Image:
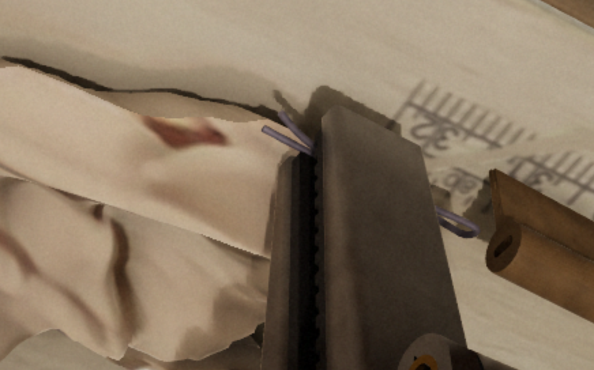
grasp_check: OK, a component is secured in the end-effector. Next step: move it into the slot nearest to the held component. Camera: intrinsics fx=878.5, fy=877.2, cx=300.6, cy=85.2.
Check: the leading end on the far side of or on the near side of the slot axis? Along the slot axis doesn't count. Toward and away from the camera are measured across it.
Far side
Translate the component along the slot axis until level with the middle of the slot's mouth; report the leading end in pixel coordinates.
x=498, y=245
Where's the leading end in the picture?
x=477, y=234
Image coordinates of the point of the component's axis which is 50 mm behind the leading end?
x=268, y=126
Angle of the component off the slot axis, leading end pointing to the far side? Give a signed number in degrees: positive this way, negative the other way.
-1
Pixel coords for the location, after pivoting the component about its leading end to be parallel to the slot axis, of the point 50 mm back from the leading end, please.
x=268, y=127
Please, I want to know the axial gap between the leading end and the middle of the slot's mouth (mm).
5.4 mm
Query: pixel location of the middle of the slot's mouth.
x=503, y=246
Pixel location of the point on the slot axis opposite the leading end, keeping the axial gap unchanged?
x=482, y=235
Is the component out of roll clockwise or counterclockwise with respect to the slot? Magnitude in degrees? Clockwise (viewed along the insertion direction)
Clockwise, 8°
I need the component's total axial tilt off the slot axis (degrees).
1°
